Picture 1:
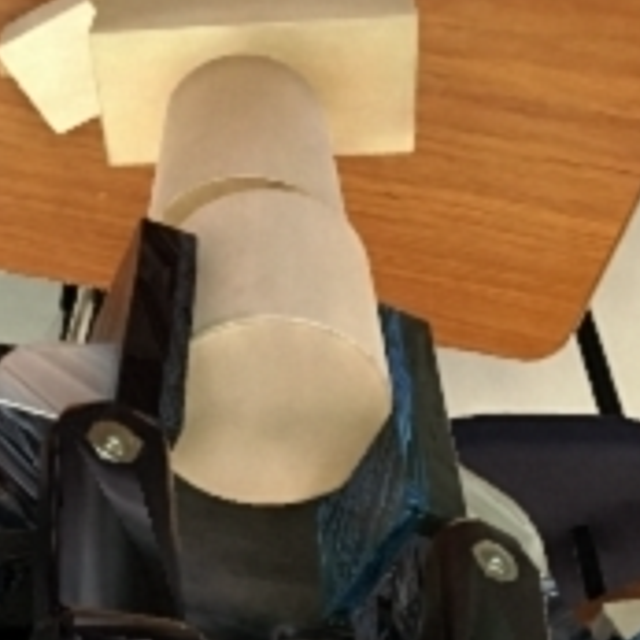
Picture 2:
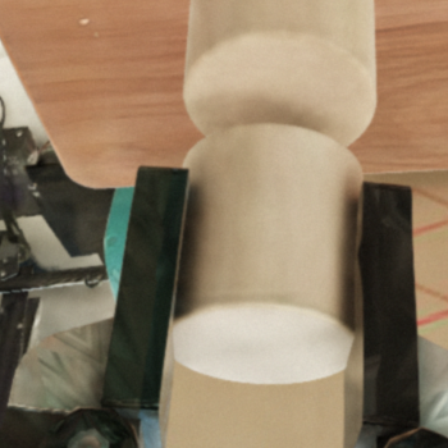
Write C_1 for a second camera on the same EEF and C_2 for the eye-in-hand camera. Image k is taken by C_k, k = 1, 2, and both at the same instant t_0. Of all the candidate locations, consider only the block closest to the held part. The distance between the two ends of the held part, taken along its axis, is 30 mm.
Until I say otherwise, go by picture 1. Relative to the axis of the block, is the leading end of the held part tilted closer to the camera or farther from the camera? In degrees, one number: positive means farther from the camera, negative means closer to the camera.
5
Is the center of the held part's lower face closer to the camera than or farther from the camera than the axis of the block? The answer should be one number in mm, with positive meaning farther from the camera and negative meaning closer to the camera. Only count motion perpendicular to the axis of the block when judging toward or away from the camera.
-5.6
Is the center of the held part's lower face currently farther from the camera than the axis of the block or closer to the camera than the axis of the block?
Closer
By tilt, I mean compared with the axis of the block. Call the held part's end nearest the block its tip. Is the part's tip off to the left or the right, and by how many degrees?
The left, 2°
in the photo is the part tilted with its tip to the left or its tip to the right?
left
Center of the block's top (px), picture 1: x=247, y=266
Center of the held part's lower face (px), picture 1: x=264, y=277
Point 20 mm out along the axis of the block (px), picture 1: x=242, y=357
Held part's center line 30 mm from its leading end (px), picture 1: x=269, y=419
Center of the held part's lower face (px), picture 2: x=272, y=173
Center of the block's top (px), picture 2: x=279, y=103
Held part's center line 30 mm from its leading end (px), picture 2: x=261, y=348
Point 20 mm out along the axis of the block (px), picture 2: x=273, y=202
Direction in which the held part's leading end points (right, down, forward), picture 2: [0.04, -0.83, 0.56]
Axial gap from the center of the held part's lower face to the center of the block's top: 9.7 mm
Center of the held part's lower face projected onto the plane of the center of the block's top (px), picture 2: x=275, y=128
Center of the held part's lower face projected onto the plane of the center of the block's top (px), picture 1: x=265, y=236
